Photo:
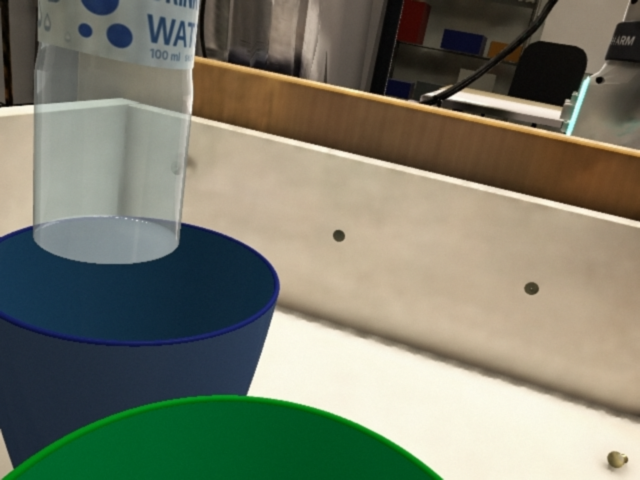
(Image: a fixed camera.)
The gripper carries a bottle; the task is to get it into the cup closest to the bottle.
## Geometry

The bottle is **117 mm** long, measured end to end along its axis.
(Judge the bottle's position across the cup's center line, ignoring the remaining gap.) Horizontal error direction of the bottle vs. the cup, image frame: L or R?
L
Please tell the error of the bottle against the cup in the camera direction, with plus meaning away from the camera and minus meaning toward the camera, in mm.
+9 mm
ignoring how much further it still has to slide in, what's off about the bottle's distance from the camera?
it's too far
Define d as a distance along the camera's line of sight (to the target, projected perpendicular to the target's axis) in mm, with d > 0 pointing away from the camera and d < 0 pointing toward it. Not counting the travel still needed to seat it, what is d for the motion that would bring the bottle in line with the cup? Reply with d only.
-9
